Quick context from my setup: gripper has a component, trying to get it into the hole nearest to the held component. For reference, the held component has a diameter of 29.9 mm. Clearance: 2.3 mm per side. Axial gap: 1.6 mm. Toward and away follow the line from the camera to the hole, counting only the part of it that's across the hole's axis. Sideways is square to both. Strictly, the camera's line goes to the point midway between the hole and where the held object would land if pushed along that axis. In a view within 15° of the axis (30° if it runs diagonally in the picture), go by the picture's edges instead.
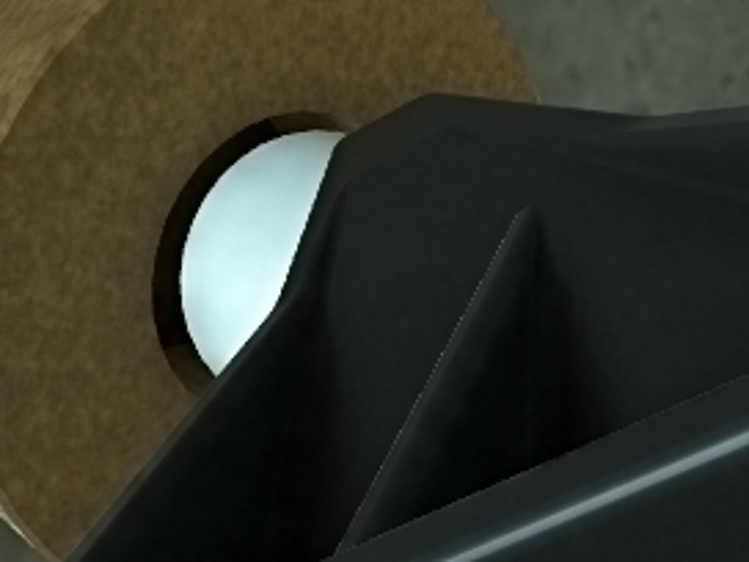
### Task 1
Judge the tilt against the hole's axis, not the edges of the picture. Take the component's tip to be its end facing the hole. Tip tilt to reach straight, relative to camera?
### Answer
4° toward the camera.

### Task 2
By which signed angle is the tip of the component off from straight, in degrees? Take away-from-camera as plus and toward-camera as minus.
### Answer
+4°

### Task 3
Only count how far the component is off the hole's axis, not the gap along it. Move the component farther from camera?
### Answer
Yes

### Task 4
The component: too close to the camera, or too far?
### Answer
Too close

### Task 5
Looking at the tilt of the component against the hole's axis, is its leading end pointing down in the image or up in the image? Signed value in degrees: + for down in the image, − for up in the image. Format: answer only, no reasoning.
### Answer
1

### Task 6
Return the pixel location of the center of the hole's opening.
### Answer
(291, 266)

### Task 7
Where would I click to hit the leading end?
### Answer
(297, 263)

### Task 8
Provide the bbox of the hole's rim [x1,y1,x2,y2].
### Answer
[152, 112, 418, 422]

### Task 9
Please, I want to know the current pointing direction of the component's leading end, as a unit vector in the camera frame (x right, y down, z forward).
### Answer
[-0.51, -0.02, 0.86]

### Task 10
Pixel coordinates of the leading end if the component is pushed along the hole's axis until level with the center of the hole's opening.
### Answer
(289, 260)
